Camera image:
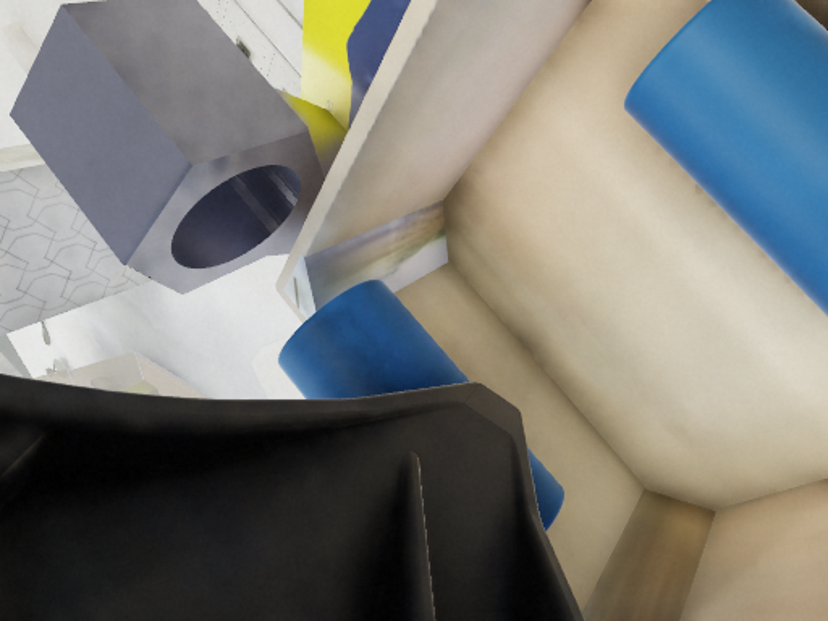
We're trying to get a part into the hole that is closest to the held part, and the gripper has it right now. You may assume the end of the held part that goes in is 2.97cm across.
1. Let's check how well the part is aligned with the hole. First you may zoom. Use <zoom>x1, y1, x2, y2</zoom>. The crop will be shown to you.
<zoom>60, 60, 470, 470</zoom>
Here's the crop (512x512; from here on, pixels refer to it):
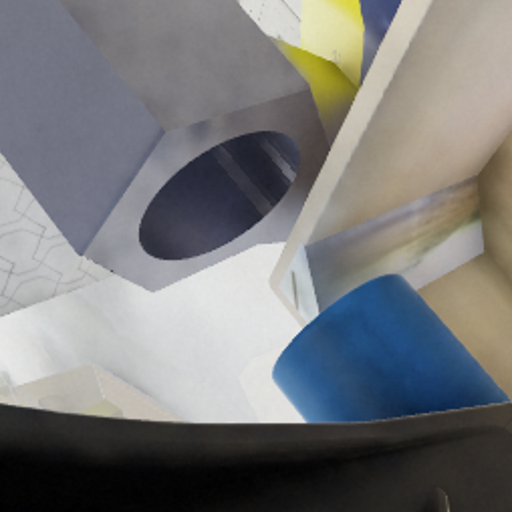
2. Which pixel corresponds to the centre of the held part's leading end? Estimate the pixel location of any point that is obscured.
x=337, y=325
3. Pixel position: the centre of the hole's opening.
x=225, y=199
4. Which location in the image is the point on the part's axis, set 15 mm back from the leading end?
x=390, y=389
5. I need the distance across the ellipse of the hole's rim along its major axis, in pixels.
187 px
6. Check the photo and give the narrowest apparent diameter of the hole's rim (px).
89 px
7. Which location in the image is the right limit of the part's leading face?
x=400, y=274
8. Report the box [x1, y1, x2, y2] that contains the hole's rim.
[138, 131, 300, 260]
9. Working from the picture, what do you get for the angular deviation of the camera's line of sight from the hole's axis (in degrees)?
62°
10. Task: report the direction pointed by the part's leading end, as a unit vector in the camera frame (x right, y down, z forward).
[-0.65, -0.75, 0.16]
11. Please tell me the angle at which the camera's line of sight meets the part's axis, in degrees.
76°
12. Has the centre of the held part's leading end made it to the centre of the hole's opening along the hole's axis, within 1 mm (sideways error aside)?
No
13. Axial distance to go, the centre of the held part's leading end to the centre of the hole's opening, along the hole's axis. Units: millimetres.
32 mm
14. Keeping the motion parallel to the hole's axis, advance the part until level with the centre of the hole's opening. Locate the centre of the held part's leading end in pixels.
x=233, y=198
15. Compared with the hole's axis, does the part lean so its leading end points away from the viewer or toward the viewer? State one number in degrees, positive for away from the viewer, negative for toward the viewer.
1
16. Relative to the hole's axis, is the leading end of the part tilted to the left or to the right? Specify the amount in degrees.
0°
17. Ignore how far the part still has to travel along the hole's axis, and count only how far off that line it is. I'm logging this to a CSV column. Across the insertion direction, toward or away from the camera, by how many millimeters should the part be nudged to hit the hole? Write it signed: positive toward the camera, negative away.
1
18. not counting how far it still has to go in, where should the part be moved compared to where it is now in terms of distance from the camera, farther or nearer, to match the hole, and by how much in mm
nearer, 1 mm
